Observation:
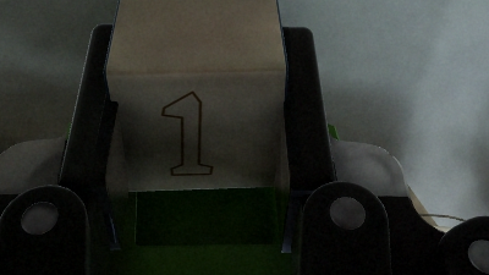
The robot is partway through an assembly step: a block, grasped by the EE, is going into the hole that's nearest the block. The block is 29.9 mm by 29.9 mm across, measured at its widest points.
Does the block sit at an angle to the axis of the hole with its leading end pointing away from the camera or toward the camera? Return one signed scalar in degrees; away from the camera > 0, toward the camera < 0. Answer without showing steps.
1
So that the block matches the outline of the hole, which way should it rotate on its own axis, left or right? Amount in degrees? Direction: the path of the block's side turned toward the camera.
right, 3 degrees
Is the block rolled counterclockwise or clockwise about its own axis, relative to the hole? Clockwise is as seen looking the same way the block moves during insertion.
clockwise
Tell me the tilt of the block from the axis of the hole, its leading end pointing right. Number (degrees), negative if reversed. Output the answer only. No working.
7
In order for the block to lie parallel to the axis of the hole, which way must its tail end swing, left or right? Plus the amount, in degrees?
right, 7 degrees
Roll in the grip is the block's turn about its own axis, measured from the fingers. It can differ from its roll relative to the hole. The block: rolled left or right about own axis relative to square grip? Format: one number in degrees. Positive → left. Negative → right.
0
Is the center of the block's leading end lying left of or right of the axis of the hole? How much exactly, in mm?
left, 2.8 mm
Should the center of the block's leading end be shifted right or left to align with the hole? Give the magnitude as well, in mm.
right, 2.8 mm
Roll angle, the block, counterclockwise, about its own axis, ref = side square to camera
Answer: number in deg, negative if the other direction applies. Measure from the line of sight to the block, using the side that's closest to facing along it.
-3
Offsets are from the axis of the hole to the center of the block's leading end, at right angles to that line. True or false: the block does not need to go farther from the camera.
True
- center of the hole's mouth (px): (211, 182)
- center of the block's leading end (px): (204, 135)
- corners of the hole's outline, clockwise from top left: (139, 129), (273, 131), (295, 243), (134, 246)
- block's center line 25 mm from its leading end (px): (198, 38)
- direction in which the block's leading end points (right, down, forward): [0.00, 0.78, 0.63]
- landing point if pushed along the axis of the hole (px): (200, 166)
